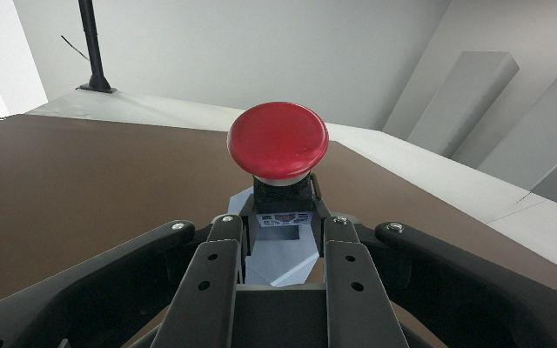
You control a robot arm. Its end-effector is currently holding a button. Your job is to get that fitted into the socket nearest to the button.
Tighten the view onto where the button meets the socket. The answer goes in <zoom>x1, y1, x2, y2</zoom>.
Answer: <zoom>210, 100, 400, 290</zoom>
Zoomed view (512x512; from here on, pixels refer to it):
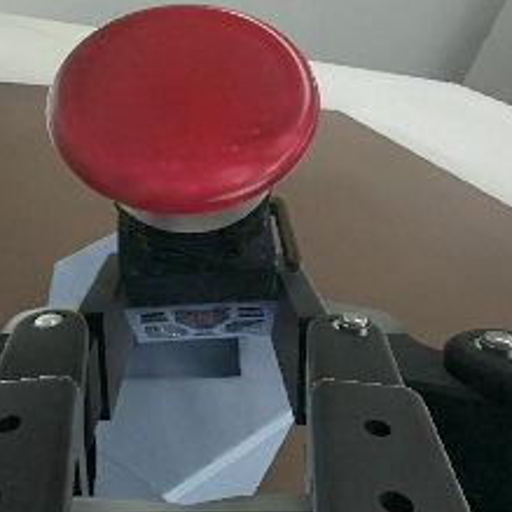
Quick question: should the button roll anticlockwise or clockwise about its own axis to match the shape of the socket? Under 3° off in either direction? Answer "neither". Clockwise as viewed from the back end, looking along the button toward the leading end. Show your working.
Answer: Across its leading end, its midline runs from (138, 303) to (266, 295)
Matched to the socket, that would run from (138, 301) to (266, 297)
So it's rolled about 2° anticlockwise
Answer: neither
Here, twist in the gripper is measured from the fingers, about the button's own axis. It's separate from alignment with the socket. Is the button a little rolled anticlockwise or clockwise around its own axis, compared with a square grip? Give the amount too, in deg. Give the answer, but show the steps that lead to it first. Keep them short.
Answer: Across its leading end, its midline runs from (138, 303) to (266, 295)
Square in the fingers, that would run from (138, 302) to (266, 297)
So it's rolled about 2° anticlockwise
Answer: 2° anticlockwise
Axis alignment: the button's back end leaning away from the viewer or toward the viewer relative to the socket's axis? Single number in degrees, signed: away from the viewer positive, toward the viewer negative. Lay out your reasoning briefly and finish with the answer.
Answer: If it were straight, the button would be seen about 24° from end-on
It's seen about 23° from end-on
Its back end leans 24 - 23 = 1° toward the viewer, so its leading end points away from the viewer
Answer: -1
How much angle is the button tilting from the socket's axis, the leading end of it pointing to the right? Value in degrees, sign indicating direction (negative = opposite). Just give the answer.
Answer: 1
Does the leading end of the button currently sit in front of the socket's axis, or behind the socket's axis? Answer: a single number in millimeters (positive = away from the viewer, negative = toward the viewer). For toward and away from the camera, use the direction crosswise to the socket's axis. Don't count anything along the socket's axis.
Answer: 1.4
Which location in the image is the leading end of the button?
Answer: (201, 299)
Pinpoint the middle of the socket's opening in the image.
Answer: (166, 323)
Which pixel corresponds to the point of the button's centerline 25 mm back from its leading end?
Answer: (195, 257)
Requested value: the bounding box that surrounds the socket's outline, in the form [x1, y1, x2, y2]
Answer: [88, 273, 243, 380]
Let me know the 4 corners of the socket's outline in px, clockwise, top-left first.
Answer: (100, 277), (236, 273), (243, 377), (88, 380)
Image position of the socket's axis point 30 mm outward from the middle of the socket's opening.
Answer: (152, 277)
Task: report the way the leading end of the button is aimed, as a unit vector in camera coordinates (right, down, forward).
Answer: [0.09, 0.56, 0.82]
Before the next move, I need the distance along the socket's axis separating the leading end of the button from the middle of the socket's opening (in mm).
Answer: 8.2
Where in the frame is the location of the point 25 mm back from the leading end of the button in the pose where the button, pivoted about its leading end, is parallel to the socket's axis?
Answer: (196, 255)
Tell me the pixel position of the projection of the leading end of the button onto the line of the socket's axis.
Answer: (163, 312)
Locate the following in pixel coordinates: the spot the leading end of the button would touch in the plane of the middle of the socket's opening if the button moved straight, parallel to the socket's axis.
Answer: (203, 311)
